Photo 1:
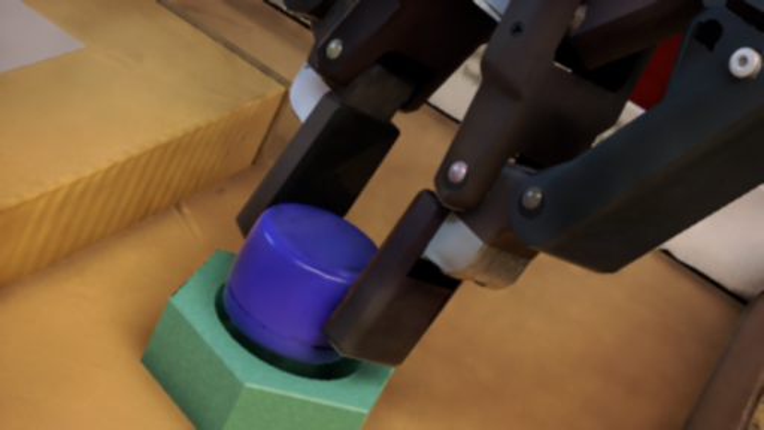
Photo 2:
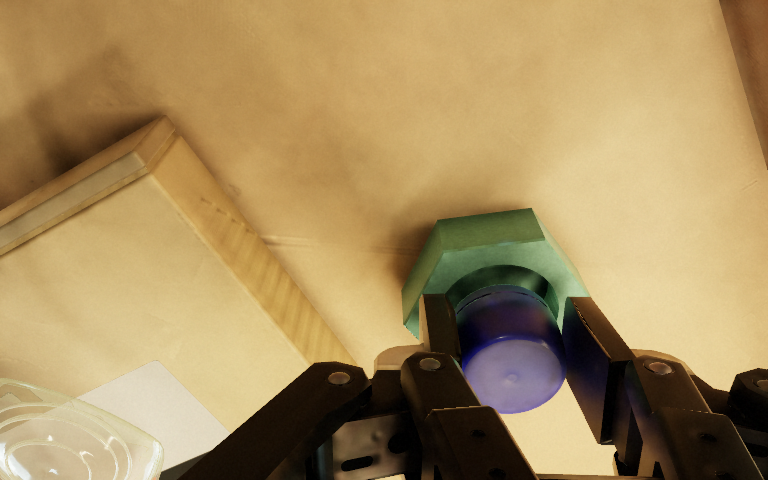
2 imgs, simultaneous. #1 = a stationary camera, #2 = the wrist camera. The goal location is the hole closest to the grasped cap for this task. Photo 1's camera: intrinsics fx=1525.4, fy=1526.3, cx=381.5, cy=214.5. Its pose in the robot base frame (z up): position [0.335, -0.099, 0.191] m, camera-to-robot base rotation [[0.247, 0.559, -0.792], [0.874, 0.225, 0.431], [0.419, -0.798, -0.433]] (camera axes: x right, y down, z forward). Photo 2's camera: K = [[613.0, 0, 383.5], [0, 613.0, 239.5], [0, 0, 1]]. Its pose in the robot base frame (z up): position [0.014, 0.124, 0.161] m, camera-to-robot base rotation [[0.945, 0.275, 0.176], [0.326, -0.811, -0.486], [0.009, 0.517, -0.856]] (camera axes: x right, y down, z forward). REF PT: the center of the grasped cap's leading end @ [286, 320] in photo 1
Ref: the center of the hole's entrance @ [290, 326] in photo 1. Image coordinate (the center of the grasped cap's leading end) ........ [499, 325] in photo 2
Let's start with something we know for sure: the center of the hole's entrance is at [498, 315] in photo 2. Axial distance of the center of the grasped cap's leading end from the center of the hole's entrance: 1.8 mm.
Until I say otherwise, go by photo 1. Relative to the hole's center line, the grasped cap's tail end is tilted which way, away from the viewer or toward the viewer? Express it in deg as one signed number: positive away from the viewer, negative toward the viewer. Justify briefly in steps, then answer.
If it were straight, the grasped cap would be seen about 59° from end-on
It's seen about 60° from end-on
Its tail end leans 60 - 59 = 1° away from the viewer, so its leading end points toward the viewer
Answer: 1
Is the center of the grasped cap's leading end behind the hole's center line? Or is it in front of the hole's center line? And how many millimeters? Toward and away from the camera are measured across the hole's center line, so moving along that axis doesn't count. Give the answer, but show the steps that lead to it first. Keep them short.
Photo 1: leading end at [286, 320], hole at [290, 326]
Photo 2: leading end at [499, 325], hole at [498, 315]
Let g be the gap along the axis, d the offset away from photo 1's camera, and s the offset to the right in photo 1
s ≈ -1.3 mm
In photo 1 it looks 0.6 mm out along the axis: 0.86 g + 0.51 d = 0.6
In photo 2 it looks 2.9 mm out along the axis: 0.64 g - 0.69 d - 0.34 s = 2.9
Solving: g = 1.8 mm, d = -1.9 mm
Answer: in front, 1.9 mm
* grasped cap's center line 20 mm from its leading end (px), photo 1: [323, 245]
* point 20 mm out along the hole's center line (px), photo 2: [510, 362]
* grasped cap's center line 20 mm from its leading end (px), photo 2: [510, 373]
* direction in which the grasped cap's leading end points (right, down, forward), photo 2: [0.01, -0.51, 0.86]
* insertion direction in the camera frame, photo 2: [-0.01, -0.52, 0.86]
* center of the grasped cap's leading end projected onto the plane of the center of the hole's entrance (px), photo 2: [498, 321]
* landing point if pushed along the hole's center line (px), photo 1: [282, 327]
